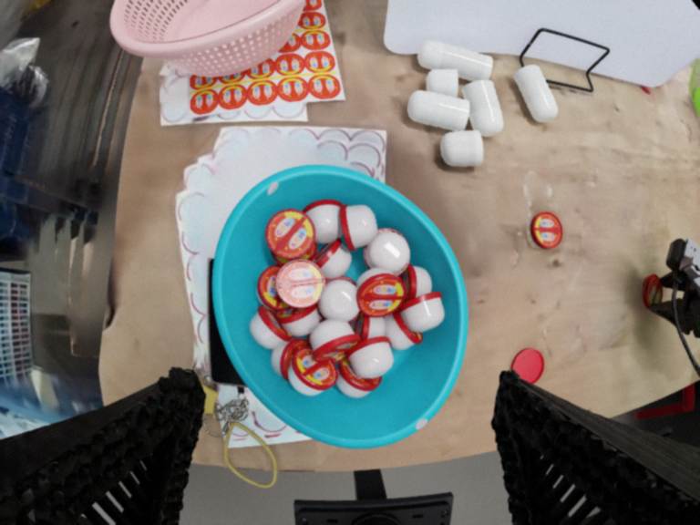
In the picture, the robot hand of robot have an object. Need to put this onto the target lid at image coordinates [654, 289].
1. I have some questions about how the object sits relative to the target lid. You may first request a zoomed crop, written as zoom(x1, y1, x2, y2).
zoom(600, 230, 700, 330)
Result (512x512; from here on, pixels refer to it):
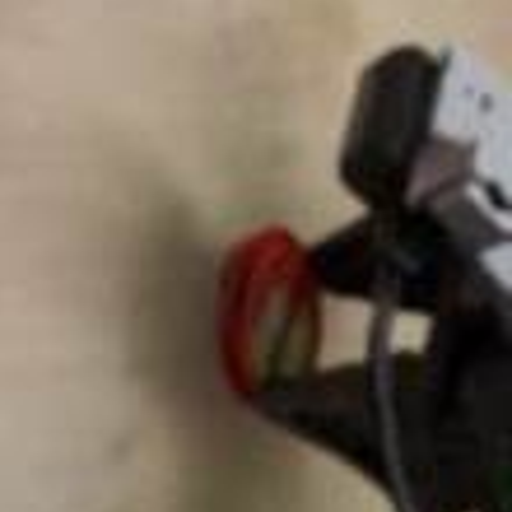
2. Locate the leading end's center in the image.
(277, 329)
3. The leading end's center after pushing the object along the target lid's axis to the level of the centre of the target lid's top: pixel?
(262, 330)
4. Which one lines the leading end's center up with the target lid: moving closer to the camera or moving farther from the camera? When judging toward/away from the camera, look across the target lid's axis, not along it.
Farther
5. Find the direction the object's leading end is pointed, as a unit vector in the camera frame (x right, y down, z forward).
[-0.14, 0.02, 0.99]
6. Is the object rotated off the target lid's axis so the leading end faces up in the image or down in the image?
Up
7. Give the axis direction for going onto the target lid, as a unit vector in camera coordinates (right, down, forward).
[-0.02, 0.10, 0.99]
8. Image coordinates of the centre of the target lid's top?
(277, 306)
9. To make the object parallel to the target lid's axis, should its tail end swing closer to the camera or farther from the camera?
Closer
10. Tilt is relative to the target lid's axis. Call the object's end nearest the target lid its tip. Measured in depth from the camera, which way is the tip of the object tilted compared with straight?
Toward the camera
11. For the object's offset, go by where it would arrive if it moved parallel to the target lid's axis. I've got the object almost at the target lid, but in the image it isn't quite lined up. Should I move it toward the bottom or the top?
top
